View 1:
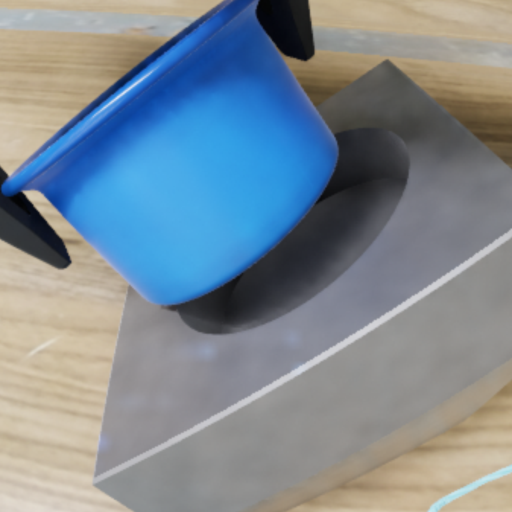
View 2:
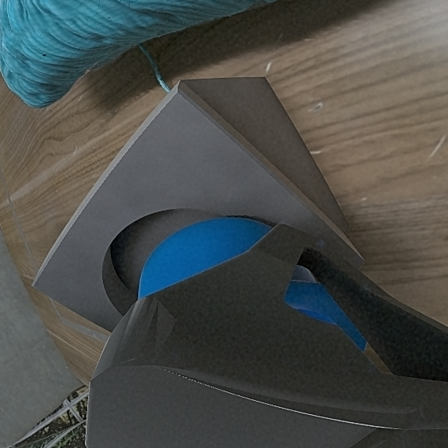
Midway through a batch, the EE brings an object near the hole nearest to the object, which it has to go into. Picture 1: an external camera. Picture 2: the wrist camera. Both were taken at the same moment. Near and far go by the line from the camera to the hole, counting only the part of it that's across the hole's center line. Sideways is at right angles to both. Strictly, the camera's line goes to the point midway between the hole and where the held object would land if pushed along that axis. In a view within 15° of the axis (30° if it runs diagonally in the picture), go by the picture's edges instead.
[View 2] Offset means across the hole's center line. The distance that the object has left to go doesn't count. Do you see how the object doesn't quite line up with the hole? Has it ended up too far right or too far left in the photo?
It's ended up too far right.
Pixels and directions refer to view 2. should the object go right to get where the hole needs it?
no
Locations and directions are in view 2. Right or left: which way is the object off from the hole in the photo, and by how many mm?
Right, 14 mm
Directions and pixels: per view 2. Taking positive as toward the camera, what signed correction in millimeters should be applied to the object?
-1 mm
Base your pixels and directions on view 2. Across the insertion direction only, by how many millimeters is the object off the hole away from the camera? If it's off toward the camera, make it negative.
-1 mm
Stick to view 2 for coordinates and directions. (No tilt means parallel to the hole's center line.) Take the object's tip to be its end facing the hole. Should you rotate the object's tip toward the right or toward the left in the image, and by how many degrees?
Toward the right, 3°
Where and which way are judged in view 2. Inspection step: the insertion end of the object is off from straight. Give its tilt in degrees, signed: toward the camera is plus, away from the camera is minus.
2°
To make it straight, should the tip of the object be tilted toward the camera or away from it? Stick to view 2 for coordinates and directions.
The tip should be tilted 2° away from the camera.
